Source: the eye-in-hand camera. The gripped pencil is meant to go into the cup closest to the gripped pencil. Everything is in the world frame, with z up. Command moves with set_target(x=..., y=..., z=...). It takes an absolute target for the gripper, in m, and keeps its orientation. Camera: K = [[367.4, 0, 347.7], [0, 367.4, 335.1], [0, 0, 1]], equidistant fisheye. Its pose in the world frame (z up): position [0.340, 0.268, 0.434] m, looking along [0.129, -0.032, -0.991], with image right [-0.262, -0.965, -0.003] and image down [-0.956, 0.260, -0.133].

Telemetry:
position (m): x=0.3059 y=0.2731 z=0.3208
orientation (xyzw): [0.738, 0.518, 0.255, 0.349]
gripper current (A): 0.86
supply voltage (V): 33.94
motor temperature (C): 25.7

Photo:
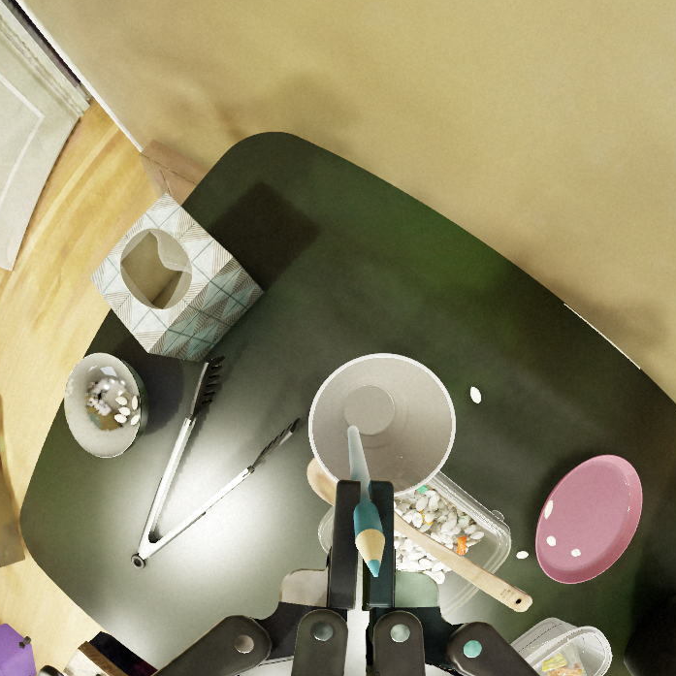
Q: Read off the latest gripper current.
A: 0.86 A

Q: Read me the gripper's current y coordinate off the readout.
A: 0.2731 m

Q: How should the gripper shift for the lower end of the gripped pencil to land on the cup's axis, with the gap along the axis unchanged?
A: set_target(x=0.3020, y=0.2533, z=0.3208)
